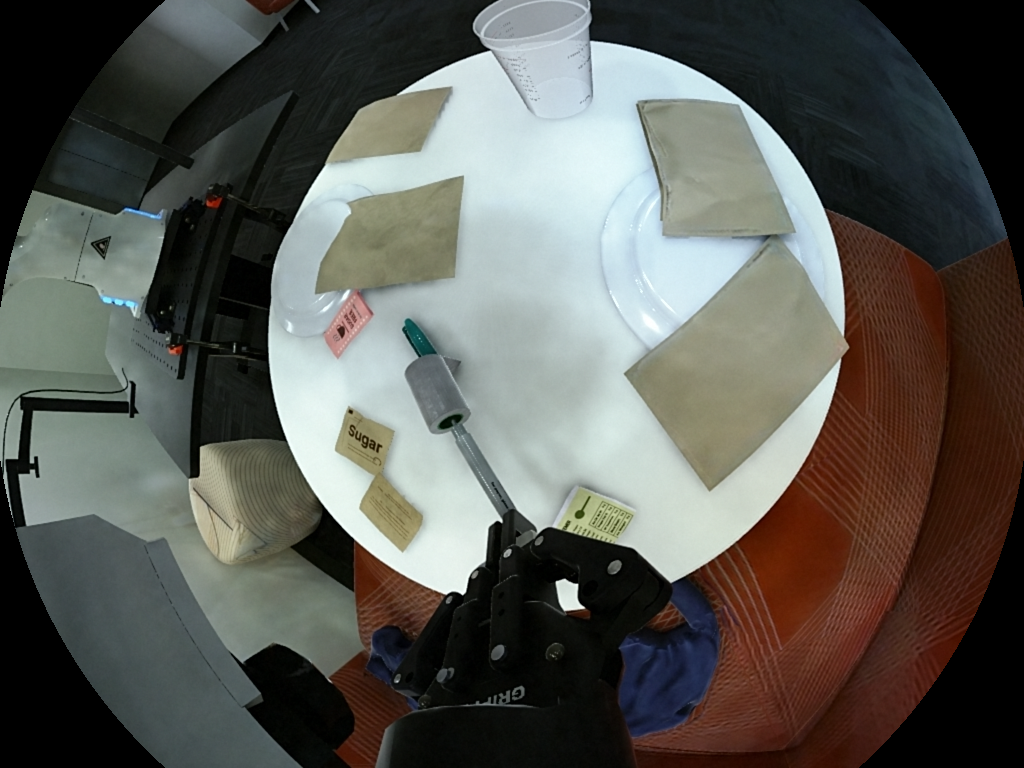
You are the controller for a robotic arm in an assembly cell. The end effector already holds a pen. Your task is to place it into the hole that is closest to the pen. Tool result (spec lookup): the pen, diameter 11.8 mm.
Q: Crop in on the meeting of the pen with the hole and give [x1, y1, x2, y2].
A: [410, 400, 510, 500]
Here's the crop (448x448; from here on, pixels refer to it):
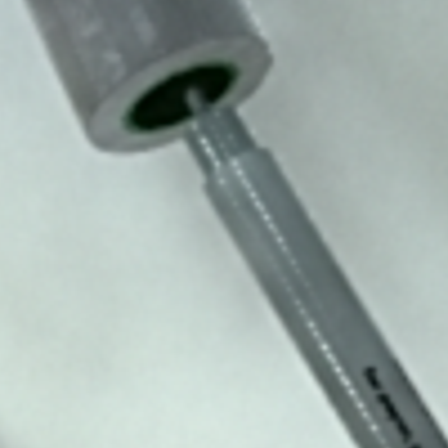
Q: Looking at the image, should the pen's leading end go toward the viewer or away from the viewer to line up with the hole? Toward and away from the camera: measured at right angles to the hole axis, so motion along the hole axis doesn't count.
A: away
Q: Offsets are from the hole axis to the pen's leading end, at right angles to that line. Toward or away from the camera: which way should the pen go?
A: Away from the camera
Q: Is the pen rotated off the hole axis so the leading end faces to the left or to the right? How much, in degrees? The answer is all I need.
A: left, 2.7°
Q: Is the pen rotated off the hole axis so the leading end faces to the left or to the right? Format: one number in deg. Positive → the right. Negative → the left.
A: -2.7
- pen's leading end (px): (189, 88)
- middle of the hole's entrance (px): (181, 98)
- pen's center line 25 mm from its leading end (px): (270, 227)
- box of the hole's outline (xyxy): [130, 65, 231, 129]
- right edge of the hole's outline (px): (231, 72)
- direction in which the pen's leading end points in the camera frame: [-0.52, -0.74, 0.42]
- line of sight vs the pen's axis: 64.9°
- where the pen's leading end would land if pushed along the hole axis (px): (187, 83)
